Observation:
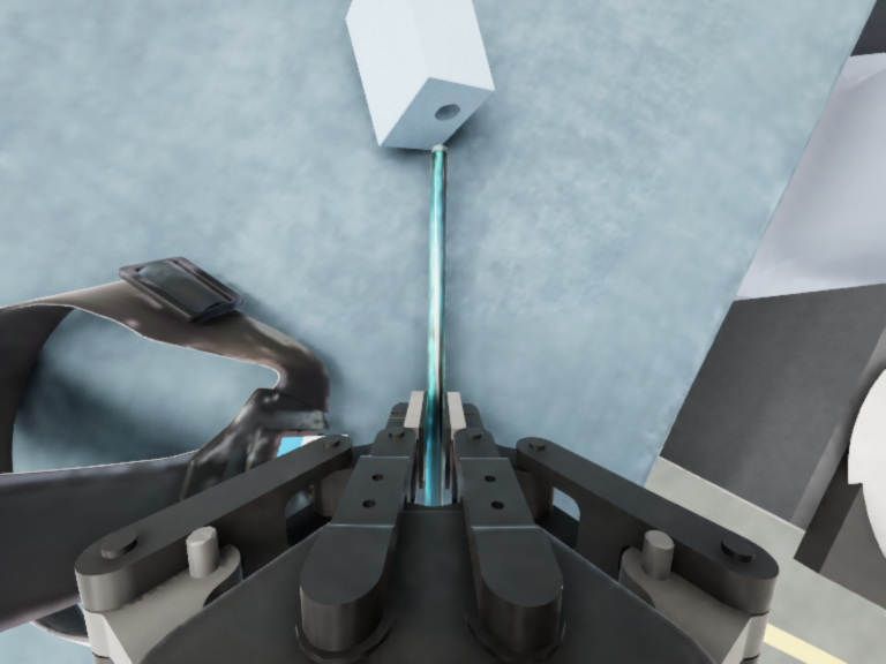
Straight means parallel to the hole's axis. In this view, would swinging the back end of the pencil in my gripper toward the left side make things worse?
Yes

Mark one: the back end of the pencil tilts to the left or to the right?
left

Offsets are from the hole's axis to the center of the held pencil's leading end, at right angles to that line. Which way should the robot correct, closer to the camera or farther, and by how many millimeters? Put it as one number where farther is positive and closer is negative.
-8.4 mm

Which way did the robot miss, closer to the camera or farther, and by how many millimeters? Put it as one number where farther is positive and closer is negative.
+8.4 mm

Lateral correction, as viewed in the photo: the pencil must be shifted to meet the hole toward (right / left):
Right

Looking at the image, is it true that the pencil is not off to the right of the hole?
Yes

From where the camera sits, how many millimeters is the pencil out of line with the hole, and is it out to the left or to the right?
6.7 mm, to the left

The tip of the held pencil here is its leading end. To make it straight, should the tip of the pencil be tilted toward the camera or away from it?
The tip should be tilted 3° toward the camera.
